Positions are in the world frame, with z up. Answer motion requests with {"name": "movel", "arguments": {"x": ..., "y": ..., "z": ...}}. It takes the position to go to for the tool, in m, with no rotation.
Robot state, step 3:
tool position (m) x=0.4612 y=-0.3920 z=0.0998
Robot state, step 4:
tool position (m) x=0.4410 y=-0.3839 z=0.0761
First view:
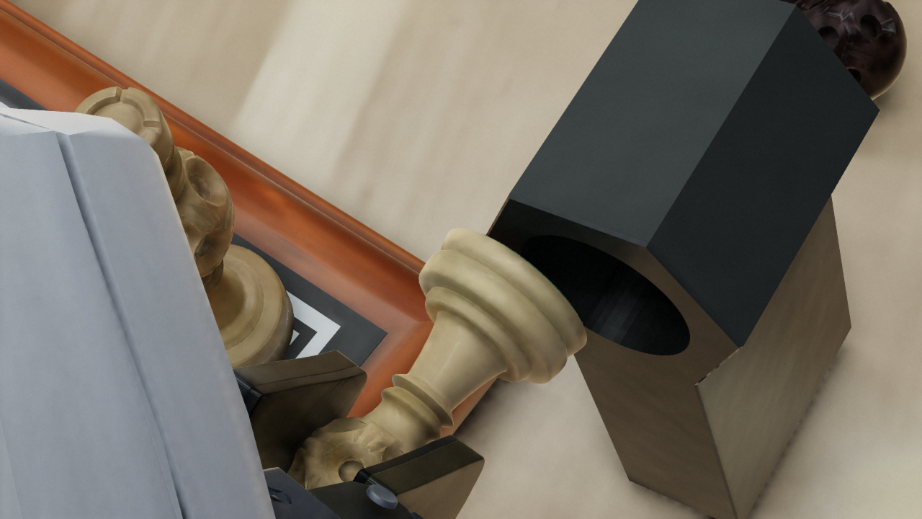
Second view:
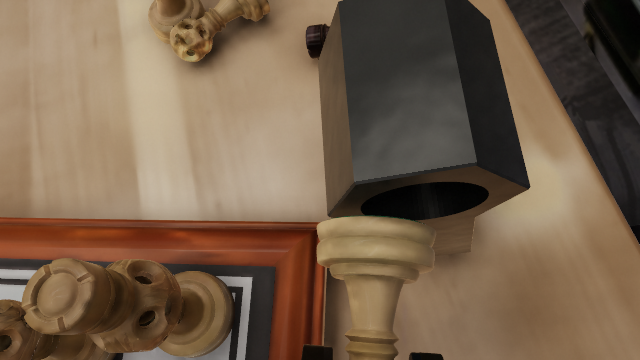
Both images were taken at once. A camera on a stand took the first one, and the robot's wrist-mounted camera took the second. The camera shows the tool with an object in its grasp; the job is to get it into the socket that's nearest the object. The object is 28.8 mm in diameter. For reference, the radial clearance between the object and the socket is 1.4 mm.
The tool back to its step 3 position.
{"name": "movel", "arguments": {"x": 0.4612, "y": -0.3920, "z": 0.0998}}
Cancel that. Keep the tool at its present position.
{"name": "movel", "arguments": {"x": 0.4410, "y": -0.3839, "z": 0.0761}}
